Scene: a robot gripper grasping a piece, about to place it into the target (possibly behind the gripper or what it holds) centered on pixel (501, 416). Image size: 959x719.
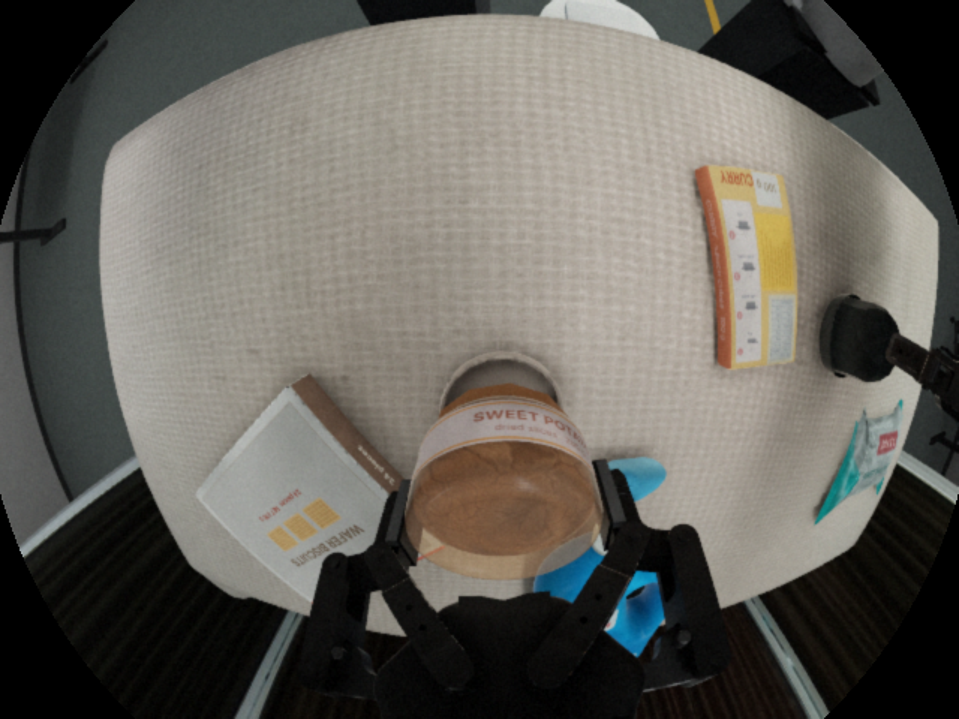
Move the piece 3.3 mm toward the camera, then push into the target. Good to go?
No. That move goes the wrong way. Swing the piece's tail end 13.3° toward the camera, pivoting on its leading end. Shift the piece 3.3 mm away from the camera. Then guide it straight in.

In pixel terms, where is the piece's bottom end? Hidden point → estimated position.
(502, 443)

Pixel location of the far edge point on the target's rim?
(504, 466)

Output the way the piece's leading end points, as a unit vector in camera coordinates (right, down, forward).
[0.04, -0.47, 0.88]

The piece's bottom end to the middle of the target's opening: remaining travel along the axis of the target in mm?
42.0 mm

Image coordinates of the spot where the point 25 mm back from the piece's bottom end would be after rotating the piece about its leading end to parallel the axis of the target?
(503, 468)

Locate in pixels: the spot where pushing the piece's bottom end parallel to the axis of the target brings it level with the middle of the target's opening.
(501, 412)

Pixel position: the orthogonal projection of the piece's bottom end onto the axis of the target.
(503, 448)
